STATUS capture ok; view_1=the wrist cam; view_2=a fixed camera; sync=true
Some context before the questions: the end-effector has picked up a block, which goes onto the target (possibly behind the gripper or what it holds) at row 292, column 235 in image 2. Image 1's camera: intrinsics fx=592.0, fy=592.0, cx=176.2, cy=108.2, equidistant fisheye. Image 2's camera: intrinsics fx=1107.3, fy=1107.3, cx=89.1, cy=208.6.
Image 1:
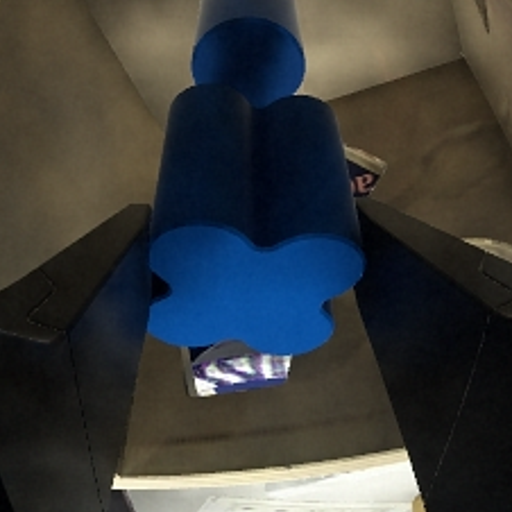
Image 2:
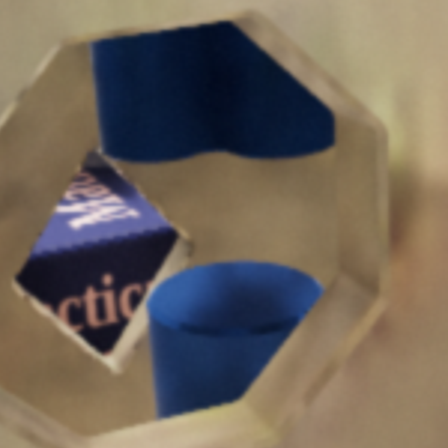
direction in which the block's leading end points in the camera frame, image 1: [0.09, -0.58, 0.81]
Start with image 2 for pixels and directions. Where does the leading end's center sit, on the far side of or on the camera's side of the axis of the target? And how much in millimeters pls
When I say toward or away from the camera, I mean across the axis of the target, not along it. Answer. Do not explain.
5.9 mm to the far side
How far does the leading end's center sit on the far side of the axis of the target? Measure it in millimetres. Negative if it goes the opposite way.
5.9
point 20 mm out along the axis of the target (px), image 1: (248, 118)
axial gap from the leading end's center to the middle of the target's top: 26.0 mm
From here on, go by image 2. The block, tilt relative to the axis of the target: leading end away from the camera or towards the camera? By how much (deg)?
1° away
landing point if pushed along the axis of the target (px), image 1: (247, 89)
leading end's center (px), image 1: (246, 155)
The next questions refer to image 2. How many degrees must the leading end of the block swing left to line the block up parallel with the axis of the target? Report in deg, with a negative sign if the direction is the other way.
1
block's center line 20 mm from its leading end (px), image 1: (247, 220)
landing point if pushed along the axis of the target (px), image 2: (235, 278)
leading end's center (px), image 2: (226, 127)
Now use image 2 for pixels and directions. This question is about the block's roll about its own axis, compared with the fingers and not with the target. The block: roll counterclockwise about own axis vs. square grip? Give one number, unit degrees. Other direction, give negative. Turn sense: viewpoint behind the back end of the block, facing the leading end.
-8
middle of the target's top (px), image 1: (248, 69)
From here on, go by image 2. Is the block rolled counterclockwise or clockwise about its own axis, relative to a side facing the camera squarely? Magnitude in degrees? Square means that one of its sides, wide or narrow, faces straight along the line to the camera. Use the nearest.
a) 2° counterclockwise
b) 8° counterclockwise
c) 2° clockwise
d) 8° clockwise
d
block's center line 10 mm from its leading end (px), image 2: (222, 65)
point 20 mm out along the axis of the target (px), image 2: (228, 174)
